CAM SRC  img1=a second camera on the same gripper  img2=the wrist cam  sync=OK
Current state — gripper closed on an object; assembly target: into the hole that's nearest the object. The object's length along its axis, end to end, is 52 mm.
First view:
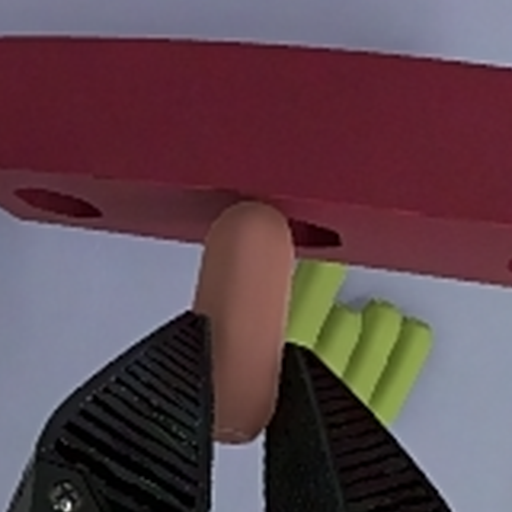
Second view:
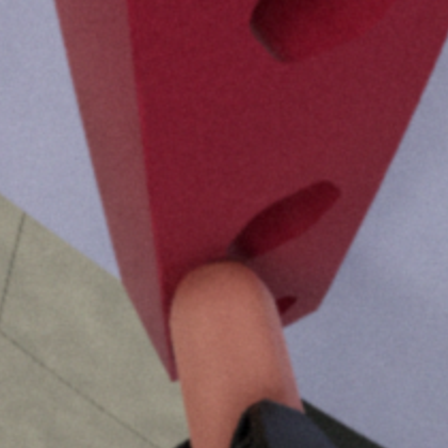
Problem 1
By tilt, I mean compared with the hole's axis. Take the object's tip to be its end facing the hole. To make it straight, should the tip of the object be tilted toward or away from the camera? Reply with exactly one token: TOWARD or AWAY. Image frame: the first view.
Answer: TOWARD
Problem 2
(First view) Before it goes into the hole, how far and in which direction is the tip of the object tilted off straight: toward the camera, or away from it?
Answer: 17° away from the camera
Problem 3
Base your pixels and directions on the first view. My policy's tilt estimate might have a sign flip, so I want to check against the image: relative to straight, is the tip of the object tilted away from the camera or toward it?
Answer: The tip is tilted away from the camera.
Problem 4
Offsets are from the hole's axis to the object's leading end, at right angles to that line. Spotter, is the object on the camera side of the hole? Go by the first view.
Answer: Yes
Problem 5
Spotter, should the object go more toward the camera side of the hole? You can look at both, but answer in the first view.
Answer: No
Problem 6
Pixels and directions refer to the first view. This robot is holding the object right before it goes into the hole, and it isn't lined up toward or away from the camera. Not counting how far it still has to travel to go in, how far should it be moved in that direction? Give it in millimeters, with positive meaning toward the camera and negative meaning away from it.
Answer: -14.8 mm
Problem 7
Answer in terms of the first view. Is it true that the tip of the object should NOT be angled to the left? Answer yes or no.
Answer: yes
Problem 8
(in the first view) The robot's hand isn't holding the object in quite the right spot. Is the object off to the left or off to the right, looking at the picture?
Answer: It's off to the left.
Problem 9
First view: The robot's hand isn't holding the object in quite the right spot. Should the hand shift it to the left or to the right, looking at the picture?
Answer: It should shift it to the right.
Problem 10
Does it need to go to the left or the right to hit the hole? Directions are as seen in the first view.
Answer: right
